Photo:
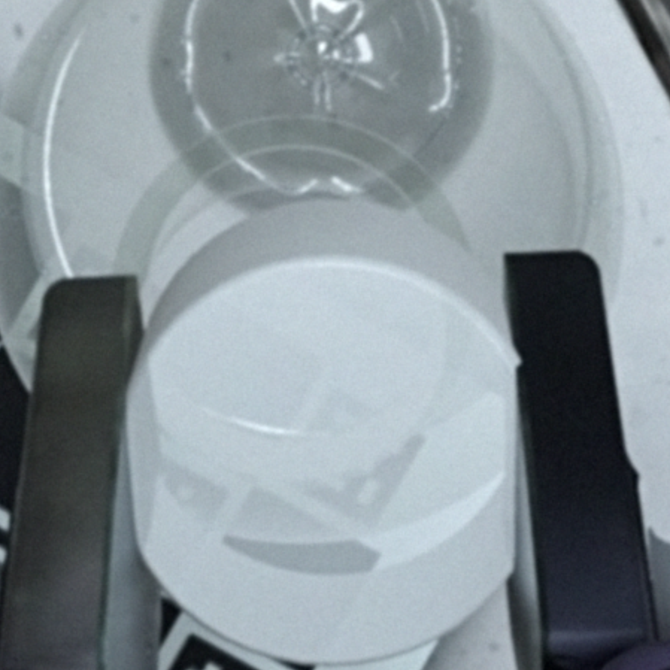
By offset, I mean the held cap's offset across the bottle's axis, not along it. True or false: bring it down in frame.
False
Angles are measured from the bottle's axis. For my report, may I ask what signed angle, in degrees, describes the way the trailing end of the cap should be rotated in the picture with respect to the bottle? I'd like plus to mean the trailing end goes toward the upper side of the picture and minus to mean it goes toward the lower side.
+4°
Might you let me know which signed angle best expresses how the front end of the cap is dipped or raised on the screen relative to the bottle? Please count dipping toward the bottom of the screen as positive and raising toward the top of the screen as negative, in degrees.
-4°
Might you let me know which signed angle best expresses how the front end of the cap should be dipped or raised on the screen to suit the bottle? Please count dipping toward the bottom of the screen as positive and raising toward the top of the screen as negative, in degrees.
+4°
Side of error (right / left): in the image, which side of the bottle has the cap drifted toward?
Right
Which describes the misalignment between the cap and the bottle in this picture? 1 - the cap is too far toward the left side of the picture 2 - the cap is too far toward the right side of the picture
2
